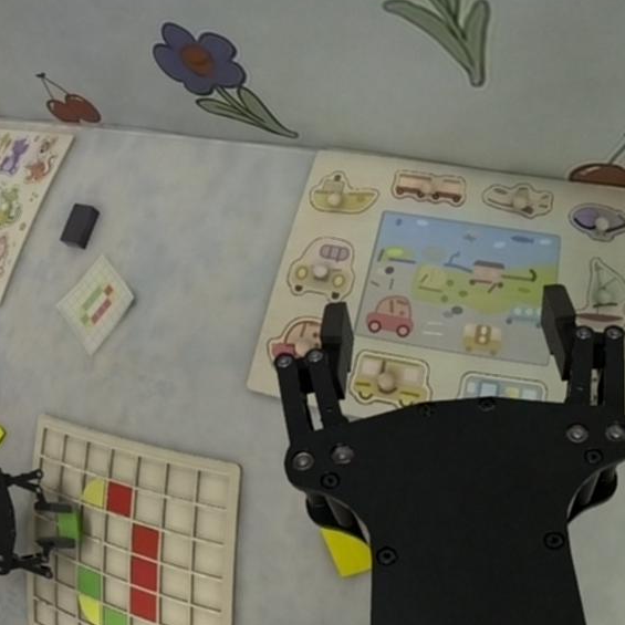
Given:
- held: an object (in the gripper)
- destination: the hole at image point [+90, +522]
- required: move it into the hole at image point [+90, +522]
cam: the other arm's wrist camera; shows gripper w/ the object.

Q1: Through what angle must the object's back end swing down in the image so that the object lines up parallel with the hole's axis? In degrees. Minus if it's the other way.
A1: 0
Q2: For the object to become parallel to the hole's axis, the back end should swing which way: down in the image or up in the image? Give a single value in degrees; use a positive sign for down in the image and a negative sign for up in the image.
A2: 0
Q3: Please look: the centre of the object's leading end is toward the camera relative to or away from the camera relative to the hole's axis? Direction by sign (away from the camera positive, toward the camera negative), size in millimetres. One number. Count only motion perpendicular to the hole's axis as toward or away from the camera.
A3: +14.3
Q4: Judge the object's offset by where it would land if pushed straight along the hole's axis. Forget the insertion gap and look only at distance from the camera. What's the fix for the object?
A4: Move it toward the camera.
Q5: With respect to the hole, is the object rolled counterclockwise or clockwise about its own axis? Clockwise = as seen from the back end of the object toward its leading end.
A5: counterclockwise
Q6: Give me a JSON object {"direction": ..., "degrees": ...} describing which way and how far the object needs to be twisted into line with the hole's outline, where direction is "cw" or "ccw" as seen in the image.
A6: {"direction": "cw", "degrees": 11}
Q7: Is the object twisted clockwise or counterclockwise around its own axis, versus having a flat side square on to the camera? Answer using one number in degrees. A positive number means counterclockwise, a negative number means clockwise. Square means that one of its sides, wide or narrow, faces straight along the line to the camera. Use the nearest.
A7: -10
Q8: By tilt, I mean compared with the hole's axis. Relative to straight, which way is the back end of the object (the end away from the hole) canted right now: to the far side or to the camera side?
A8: Far side
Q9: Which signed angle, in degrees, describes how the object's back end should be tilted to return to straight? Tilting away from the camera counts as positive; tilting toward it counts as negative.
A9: -5°
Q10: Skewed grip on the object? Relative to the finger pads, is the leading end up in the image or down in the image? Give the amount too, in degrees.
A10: Can't tell exactly from this view: somewhere between 36° up and 27° down. A closer look or another angle would help.
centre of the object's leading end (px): [70, 524]
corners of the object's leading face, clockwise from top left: [60, 508], [78, 511], [81, 540], [62, 536]
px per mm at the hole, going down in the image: 1.1
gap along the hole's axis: 12.6 mm
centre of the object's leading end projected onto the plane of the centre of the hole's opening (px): [79, 523]
